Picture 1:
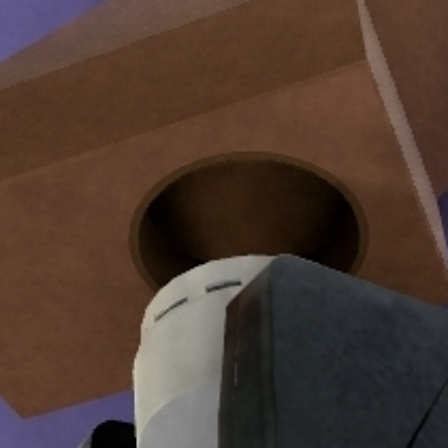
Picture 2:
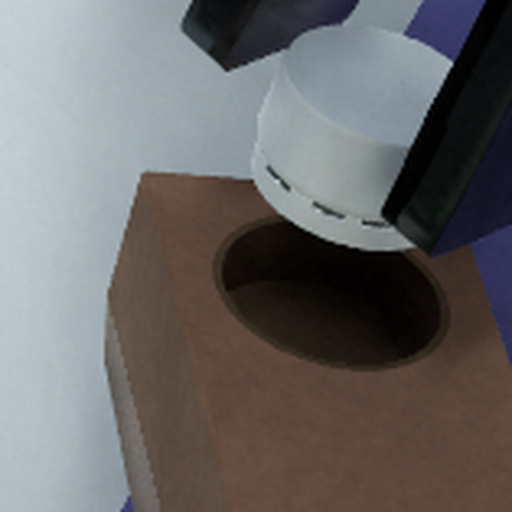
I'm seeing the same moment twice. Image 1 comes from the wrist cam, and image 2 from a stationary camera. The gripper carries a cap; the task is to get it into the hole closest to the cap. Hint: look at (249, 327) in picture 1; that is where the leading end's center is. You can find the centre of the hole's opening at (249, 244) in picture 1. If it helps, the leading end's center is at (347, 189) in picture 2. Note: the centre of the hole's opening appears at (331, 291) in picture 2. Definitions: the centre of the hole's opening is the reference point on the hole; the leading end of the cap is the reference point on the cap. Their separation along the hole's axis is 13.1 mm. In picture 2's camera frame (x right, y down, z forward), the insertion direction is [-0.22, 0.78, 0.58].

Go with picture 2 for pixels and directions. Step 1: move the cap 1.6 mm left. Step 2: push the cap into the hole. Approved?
Not yet. That move goes the wrong way. Tilt the cap's back end 2.5° toward the camera, pivoting on its leading end. Shift the cap 1.6 mm right. Then push it straight in.
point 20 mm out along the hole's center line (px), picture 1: (253, 395)
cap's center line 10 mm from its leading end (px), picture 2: (375, 111)
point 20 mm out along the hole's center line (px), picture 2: (379, 140)
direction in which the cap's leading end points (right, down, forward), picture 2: [-0.26, 0.79, 0.55]
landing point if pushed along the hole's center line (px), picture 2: (316, 288)
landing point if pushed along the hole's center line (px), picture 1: (247, 233)

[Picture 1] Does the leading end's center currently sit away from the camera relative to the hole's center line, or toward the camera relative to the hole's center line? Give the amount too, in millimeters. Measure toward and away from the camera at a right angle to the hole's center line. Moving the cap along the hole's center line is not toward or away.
toward, 1.6 mm
